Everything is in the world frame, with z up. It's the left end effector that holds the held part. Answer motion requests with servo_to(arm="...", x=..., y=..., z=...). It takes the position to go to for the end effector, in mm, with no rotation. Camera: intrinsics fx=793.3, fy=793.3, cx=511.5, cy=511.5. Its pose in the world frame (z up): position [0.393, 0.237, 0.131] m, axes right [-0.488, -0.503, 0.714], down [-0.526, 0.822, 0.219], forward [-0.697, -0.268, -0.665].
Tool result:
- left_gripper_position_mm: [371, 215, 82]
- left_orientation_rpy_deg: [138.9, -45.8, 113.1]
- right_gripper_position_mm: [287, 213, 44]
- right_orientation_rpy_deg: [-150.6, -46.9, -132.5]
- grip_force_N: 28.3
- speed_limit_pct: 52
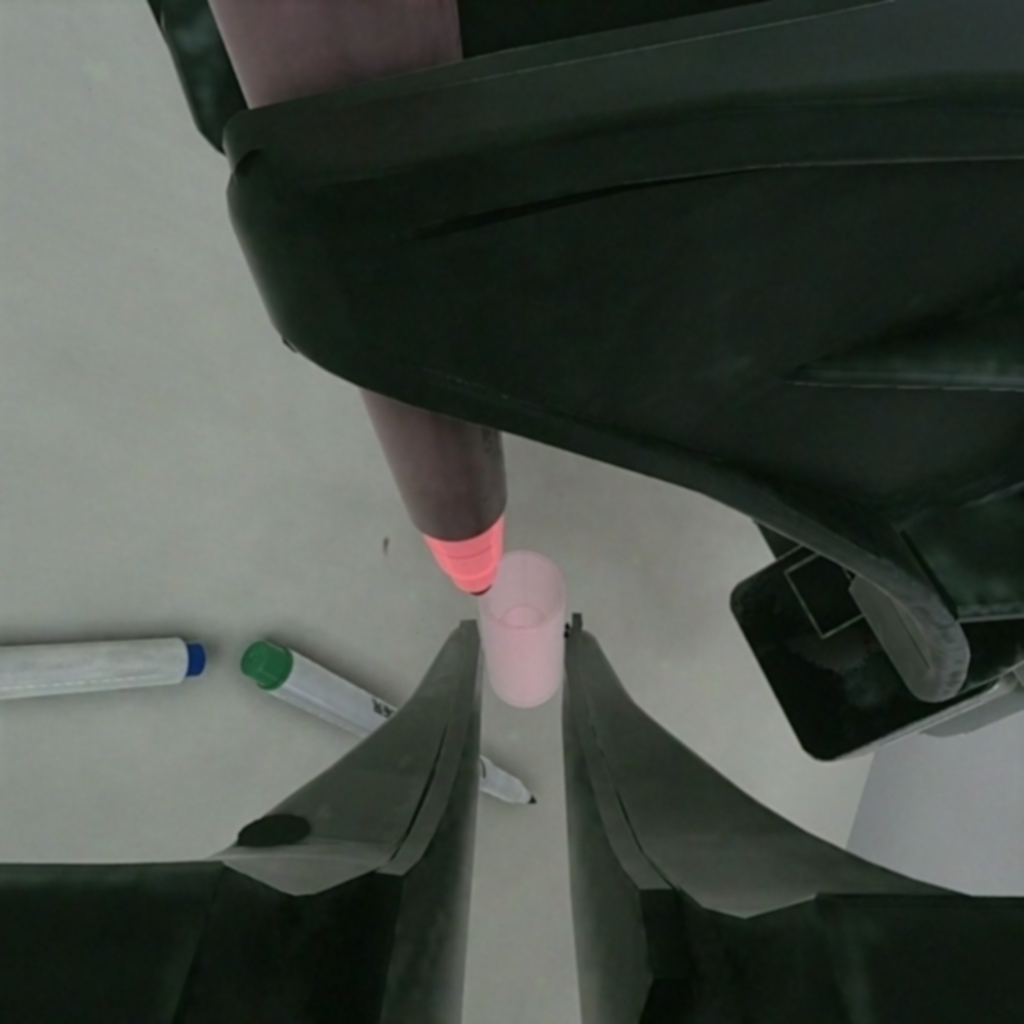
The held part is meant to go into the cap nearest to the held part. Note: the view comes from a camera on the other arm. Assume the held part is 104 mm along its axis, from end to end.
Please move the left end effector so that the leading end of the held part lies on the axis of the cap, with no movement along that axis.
servo_to(arm="left", x=369, y=211, z=85)
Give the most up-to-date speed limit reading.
52%
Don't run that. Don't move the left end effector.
servo_to(arm="left", x=371, y=215, z=82)
